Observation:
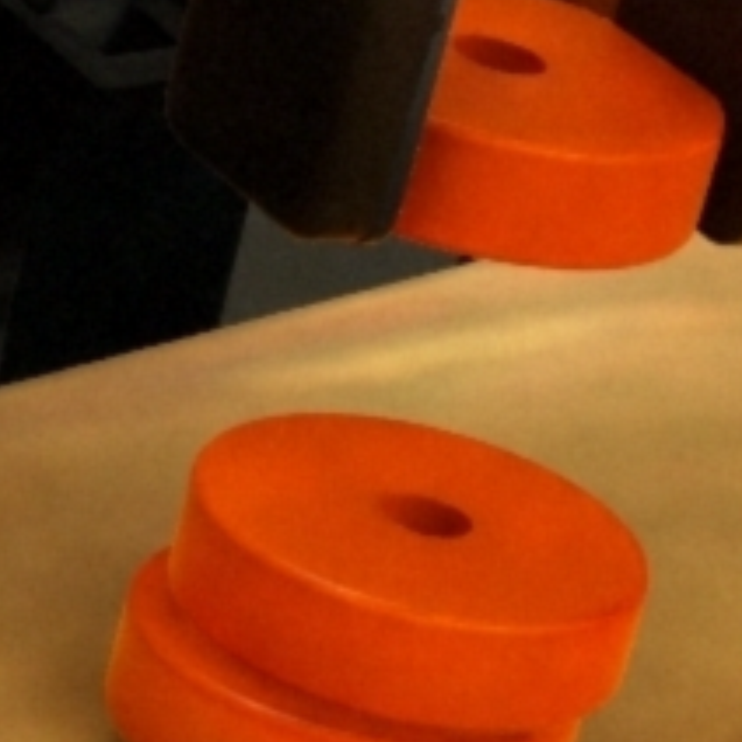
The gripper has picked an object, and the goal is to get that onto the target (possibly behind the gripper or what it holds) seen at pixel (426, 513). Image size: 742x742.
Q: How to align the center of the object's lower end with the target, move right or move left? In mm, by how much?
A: 4 mm right
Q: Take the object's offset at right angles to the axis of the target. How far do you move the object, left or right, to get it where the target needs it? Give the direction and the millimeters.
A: 4 mm right
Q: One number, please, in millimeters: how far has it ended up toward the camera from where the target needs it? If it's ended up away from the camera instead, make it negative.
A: -2 mm
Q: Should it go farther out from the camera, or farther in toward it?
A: Farther in toward the camera, 2 mm.
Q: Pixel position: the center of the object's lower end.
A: (460, 173)
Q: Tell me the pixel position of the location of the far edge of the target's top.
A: (448, 426)
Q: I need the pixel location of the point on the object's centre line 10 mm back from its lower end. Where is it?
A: (493, 54)
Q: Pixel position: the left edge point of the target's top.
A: (194, 452)
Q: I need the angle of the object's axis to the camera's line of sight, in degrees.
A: 70
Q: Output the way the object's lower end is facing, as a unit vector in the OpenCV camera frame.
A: [-0.30, 0.88, 0.37]
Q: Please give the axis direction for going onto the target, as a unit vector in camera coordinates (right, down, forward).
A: [-0.29, 0.89, 0.36]
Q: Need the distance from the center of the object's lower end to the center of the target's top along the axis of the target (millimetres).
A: 28
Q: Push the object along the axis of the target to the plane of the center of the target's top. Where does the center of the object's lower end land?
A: (375, 491)
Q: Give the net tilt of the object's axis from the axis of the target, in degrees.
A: 1
